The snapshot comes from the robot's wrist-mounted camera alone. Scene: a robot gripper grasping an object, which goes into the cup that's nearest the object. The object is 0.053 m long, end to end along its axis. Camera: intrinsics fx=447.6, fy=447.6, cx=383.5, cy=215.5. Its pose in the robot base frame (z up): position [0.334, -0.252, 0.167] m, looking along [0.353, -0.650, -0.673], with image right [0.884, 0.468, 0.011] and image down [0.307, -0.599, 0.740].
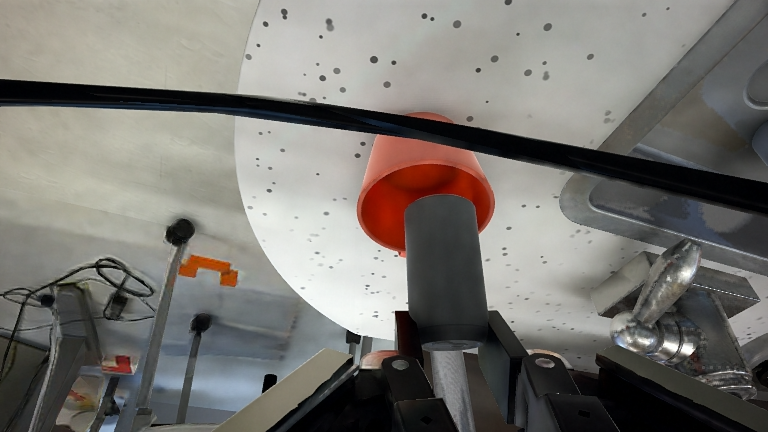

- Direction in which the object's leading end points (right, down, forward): [-0.02, -0.90, 0.43]
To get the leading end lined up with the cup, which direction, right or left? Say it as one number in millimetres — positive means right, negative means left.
-6
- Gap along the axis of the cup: 5 mm
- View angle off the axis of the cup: 48°
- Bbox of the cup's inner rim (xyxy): [361, 164, 490, 252]
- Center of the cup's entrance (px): [425, 213]
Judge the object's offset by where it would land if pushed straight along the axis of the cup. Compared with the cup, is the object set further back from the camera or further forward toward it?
Further forward
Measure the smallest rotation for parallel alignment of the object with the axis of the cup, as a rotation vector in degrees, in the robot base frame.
[-14, -8, 0]
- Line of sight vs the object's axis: 64°
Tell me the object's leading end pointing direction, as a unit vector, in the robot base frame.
[-0.14, 0.25, -0.96]
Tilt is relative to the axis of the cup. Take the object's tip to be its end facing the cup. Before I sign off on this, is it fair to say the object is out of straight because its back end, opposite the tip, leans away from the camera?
Yes
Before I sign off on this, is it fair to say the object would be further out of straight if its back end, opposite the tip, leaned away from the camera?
Yes
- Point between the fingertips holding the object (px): [445, 329]
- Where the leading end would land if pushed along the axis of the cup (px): [437, 199]
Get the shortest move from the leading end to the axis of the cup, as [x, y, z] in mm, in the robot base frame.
[-0.1, -9.4, 0.0]
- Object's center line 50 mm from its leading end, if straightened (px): [453, 321]
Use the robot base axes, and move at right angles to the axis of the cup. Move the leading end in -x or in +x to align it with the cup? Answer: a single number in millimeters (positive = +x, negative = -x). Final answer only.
0
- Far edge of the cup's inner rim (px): [430, 252]
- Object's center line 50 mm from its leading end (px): [449, 336]
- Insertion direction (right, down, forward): [-0.01, -0.74, 0.67]
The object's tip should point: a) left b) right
a
